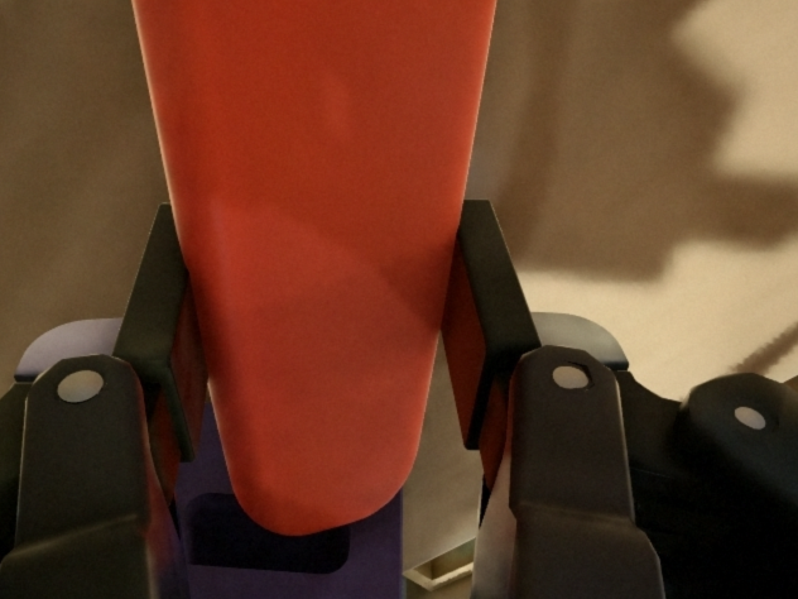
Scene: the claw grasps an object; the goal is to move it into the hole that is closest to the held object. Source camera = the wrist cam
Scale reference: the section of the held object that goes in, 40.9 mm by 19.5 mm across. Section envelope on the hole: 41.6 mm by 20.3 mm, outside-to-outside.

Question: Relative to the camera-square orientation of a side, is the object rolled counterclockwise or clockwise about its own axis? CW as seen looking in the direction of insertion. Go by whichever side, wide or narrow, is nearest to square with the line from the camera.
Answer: counterclockwise
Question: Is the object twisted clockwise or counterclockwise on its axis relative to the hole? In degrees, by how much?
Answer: counterclockwise, 23°
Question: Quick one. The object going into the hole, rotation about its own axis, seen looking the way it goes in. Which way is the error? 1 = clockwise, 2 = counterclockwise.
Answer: 2
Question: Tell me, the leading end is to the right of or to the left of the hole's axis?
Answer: right
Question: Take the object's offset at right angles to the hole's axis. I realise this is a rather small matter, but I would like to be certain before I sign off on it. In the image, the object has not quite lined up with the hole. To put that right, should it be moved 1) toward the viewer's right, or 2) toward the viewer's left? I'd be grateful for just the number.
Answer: 2
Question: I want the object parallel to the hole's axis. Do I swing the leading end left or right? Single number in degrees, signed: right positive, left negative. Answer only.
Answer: 0
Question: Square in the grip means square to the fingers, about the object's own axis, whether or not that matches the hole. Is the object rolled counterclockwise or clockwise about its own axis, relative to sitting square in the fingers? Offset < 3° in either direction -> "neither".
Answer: counterclockwise
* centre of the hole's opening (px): (264, 531)
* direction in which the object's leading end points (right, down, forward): [-0.03, 0.74, 0.67]
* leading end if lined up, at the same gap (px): (261, 502)
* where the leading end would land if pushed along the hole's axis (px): (323, 530)
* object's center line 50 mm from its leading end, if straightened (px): (322, 333)
